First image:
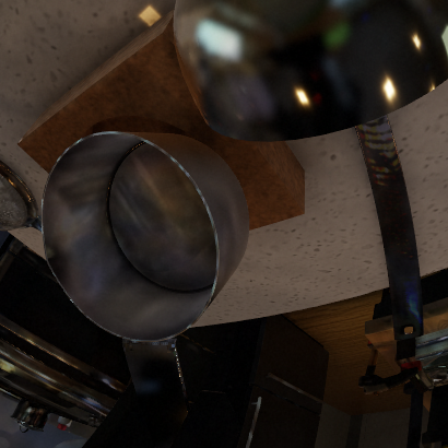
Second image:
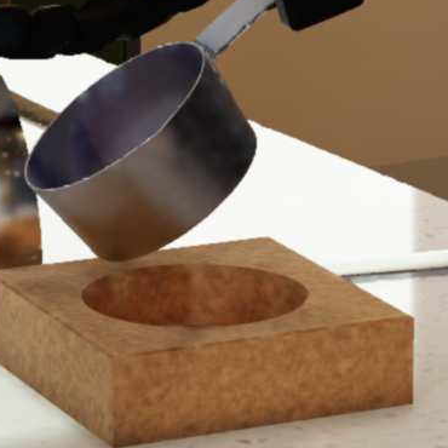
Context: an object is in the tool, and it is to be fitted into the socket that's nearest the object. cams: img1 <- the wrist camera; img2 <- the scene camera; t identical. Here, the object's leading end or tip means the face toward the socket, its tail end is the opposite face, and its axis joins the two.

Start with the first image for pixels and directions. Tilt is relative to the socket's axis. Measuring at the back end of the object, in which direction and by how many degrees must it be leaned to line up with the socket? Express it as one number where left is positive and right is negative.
-26°
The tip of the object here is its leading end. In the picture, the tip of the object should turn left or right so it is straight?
left
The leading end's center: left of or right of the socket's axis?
right
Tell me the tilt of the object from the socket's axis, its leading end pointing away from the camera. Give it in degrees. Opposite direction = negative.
27
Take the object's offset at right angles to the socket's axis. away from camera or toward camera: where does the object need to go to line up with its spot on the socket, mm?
away from camera, 12 mm
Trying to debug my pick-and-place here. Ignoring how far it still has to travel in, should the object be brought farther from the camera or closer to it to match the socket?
Farther
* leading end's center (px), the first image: (171, 217)
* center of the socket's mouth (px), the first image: (147, 179)
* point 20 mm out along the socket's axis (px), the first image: (129, 221)
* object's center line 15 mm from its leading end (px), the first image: (143, 230)
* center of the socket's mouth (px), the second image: (195, 294)
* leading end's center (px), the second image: (176, 195)
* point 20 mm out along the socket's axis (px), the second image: (195, 217)
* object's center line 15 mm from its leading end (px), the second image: (142, 151)
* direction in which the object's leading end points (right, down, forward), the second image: [0.56, 0.72, 0.42]
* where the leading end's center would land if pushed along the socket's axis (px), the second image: (177, 276)
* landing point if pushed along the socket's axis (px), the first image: (186, 168)
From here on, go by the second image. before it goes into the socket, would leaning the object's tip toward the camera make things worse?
no
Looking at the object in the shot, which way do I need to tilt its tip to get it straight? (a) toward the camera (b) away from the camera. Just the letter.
a
